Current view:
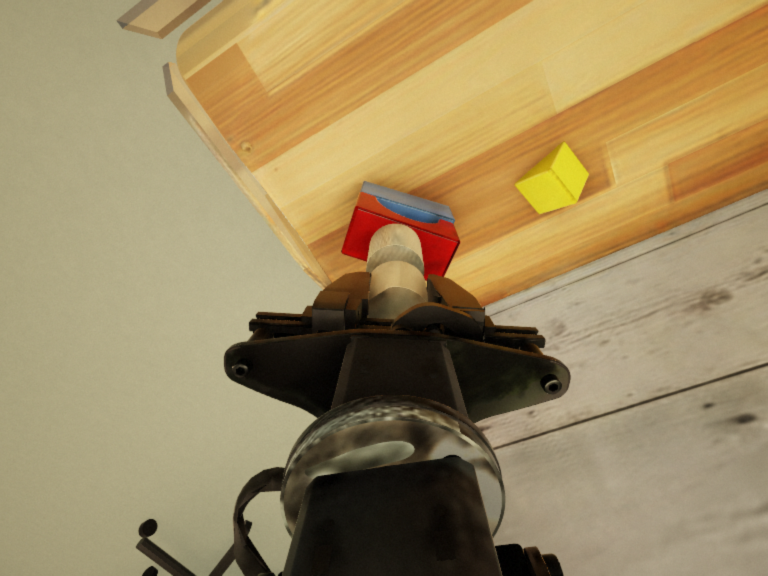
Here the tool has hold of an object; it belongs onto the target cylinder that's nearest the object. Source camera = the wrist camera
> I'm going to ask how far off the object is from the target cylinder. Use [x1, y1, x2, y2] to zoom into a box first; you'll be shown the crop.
[330, 200, 470, 340]
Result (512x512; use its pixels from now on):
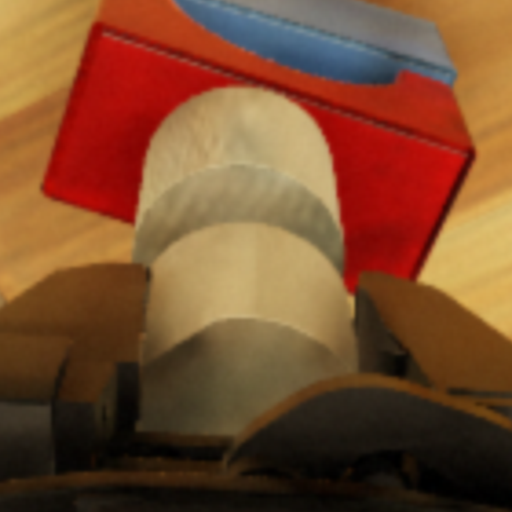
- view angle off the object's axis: 24.5°
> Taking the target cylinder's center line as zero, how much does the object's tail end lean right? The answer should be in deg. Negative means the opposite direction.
-0.3
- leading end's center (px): [241, 323]
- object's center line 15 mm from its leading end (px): [241, 376]
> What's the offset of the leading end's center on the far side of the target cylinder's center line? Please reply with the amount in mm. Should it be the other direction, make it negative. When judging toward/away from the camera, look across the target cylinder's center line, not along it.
+5.0
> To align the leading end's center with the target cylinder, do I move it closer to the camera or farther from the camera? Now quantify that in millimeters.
5.0 mm closer
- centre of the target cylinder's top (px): [238, 263]
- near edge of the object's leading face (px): [241, 220]
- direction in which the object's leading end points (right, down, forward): [0.03, -0.41, 0.91]
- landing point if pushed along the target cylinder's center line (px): [241, 297]
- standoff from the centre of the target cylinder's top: 7.3 mm
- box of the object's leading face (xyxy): [132, 221, 351, 419]
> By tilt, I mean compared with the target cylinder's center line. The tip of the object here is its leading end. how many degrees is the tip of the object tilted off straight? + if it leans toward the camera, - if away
-4.8°
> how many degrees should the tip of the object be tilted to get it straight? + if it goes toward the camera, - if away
+4.8°
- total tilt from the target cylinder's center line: 4.8°
